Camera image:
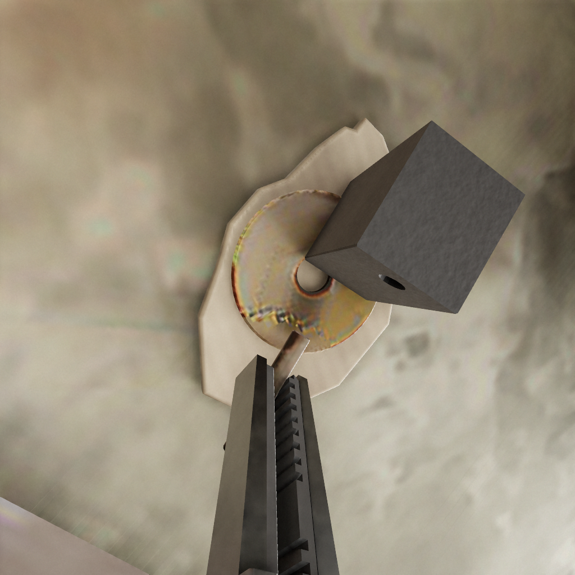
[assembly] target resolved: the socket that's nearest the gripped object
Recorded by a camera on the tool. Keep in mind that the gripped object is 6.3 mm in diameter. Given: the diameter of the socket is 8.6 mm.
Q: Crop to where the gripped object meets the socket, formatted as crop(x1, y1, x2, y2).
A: crop(230, 240, 430, 440)
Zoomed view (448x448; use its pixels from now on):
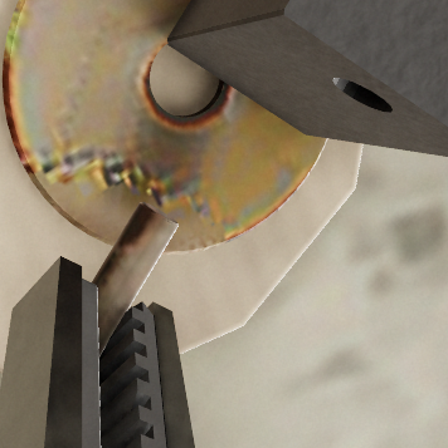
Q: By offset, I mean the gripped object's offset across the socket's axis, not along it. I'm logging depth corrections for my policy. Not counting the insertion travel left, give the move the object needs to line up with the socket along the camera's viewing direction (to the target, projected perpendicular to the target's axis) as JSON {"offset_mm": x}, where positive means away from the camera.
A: {"offset_mm": -6.5}
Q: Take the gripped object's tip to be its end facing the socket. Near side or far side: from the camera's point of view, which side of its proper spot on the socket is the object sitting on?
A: Far side
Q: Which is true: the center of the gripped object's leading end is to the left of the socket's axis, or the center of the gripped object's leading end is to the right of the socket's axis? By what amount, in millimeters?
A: 15.2 mm left
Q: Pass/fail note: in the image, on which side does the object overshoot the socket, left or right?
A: Left
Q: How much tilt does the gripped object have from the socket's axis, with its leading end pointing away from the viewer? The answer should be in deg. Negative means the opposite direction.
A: -4.7
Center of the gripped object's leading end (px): (160, 212)
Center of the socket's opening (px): (362, 95)
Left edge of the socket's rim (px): (332, 78)
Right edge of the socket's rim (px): (392, 111)
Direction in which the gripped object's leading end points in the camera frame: [0.51, -0.86, -0.01]
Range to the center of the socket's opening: 10.9 cm
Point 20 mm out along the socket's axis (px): (285, 224)
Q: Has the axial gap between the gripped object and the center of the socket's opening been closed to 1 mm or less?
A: No
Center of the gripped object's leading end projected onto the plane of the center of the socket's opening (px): (258, 49)
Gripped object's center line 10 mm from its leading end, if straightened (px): (123, 273)
